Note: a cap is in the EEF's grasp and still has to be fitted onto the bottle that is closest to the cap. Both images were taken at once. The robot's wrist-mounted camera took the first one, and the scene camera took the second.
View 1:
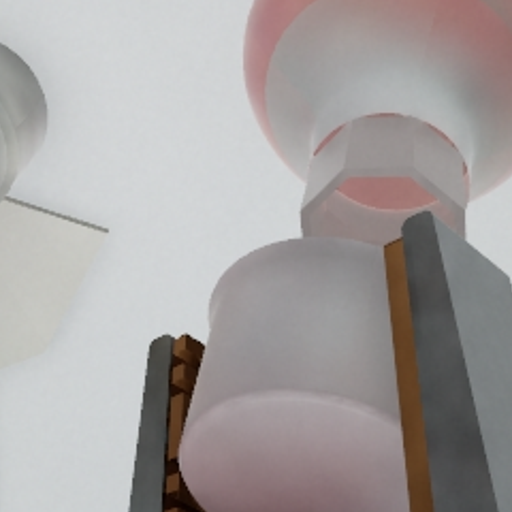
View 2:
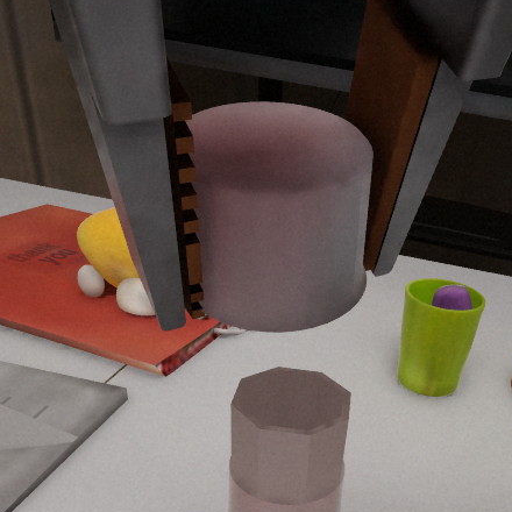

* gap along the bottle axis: 25.0 mm
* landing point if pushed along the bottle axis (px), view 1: (349, 237)
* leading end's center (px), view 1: (334, 334)
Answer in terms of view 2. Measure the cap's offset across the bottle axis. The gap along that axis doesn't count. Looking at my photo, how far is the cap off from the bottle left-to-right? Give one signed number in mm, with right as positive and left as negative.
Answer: -4.4 mm
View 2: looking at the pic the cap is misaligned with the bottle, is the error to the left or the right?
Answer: to the left
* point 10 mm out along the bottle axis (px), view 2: (296, 353)
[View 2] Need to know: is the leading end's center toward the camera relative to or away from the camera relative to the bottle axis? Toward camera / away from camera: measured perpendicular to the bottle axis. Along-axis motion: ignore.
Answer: away
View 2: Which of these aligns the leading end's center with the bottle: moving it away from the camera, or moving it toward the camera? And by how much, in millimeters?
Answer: 1.0 mm toward
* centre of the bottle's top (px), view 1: (382, 240)
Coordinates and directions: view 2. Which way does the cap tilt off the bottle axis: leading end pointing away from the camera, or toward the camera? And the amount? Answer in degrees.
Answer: 13° away
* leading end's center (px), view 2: (276, 273)
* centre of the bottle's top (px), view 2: (292, 397)
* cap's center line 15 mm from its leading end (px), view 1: (320, 433)
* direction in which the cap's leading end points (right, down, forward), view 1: [0.24, -0.57, 0.79]
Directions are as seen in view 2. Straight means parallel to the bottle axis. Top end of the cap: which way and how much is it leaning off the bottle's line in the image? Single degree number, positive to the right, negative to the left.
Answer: -4°
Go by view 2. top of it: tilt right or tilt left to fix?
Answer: right
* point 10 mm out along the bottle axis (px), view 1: (378, 276)
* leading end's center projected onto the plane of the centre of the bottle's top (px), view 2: (270, 393)
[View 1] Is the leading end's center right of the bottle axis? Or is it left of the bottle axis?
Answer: left
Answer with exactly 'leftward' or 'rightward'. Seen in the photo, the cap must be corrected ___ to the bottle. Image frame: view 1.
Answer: rightward
